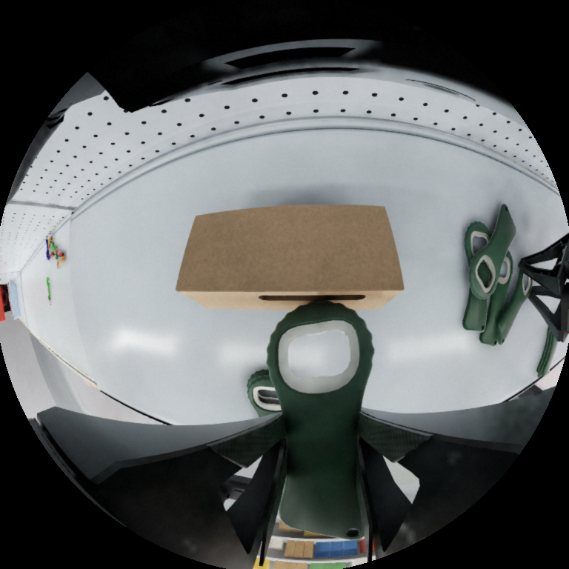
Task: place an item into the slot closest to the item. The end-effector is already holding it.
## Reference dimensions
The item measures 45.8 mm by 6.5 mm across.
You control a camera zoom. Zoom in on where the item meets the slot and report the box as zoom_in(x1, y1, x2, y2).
zoom_in(160, 200, 470, 510)
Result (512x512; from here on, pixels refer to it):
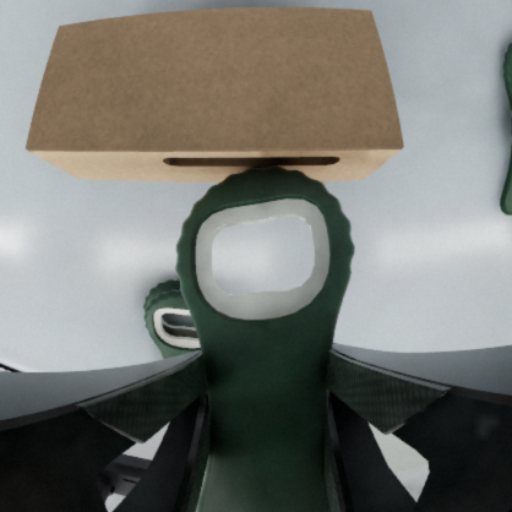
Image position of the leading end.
(252, 169)
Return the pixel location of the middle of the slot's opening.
(251, 161)
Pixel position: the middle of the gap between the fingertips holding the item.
(262, 371)
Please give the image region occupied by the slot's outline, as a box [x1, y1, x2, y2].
[162, 156, 338, 166]
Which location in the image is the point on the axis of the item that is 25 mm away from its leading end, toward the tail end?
(262, 258)
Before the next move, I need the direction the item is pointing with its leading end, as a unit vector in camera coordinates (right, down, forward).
[-0.03, -0.84, 0.55]
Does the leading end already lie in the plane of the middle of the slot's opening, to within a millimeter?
yes
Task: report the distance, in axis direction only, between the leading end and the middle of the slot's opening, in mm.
0.6
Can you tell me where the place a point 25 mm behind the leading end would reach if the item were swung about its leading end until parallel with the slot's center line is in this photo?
(252, 261)
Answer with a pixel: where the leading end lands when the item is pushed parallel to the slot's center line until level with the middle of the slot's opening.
(252, 166)
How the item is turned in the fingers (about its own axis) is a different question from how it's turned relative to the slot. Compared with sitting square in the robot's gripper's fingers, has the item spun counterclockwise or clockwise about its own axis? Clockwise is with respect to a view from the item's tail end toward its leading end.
counterclockwise
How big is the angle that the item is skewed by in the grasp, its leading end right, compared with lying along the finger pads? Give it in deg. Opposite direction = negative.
-2
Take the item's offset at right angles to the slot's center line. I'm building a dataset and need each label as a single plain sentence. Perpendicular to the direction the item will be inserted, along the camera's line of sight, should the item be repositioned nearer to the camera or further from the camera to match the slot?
It should be repositioned nearer to the camera.
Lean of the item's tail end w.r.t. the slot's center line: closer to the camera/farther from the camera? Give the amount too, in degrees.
12 degrees closer
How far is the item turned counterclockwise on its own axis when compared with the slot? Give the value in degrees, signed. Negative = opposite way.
+16
